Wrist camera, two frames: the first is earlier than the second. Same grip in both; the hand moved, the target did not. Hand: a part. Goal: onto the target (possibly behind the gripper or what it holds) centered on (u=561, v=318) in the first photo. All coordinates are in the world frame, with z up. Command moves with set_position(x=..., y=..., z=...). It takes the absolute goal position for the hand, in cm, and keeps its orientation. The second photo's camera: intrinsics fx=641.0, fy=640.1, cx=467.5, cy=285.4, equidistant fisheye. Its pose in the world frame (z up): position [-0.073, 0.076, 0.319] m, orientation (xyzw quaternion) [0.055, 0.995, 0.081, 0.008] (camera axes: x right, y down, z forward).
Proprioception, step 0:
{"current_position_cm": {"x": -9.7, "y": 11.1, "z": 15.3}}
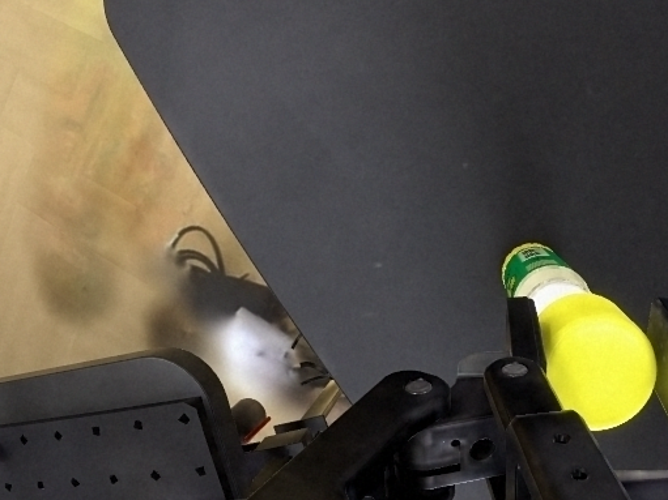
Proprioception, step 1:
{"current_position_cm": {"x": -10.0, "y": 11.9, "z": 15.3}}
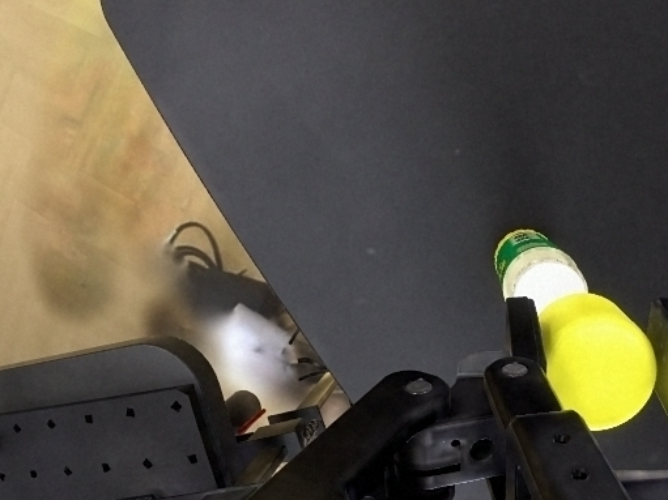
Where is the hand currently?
{"x": -10.0, "y": 11.9, "z": 15.3}
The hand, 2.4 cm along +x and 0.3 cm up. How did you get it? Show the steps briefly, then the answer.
Now at {"x": -10.0, "y": 11.9, "z": 15.3}
Move by {"x": 2.4, "y": 0.0, "z": 0.3}
x: -10.0 + 2.4 = -7.6
y: 11.9 + 0.0 = 11.9
z: 15.3 + 0.3 = 15.6
Final answer: set_position(x=-7.6, y=11.9, z=15.6)
